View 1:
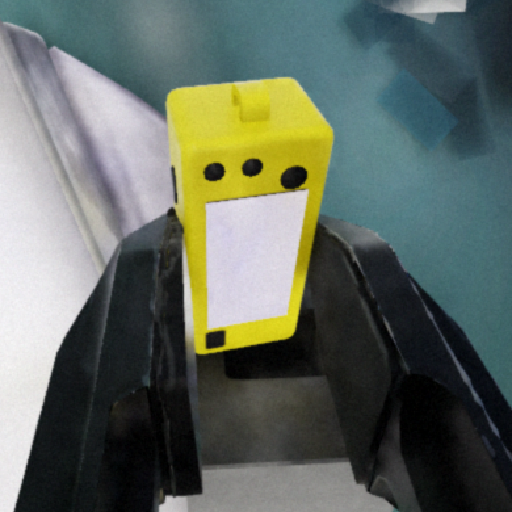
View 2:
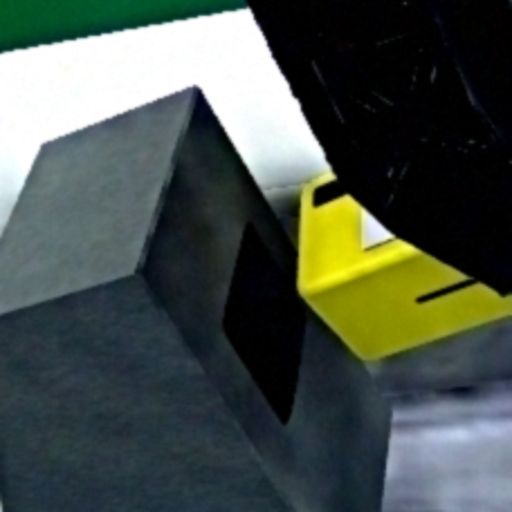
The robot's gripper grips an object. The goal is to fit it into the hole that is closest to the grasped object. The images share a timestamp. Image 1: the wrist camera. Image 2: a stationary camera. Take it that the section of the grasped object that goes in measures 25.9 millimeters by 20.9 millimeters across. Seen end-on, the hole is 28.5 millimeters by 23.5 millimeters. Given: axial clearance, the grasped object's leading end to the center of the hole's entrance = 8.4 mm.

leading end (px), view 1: [235, 315]
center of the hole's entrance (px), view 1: [275, 340]
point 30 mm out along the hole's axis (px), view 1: [285, 255]
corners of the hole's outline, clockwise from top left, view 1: [219, 310], [317, 306], [339, 375], [225, 380]
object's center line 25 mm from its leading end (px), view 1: [238, 249]
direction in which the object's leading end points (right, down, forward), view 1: [0.00, 0.73, 0.68]
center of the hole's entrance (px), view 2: [267, 322]
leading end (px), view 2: [329, 274]
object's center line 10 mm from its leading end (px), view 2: [386, 252]
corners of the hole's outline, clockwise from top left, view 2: [247, 215], [309, 318], [287, 433], [219, 326]
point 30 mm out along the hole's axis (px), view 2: [457, 272]
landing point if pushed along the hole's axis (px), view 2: [280, 287]
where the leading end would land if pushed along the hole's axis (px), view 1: [234, 337]
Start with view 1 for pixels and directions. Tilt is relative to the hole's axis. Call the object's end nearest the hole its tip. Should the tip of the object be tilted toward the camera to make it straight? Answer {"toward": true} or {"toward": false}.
{"toward": true}
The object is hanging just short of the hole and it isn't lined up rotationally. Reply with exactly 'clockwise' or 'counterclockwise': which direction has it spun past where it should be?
counterclockwise
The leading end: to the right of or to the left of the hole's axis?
left
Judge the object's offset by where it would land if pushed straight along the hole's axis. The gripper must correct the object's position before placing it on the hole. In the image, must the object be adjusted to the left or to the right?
To the right
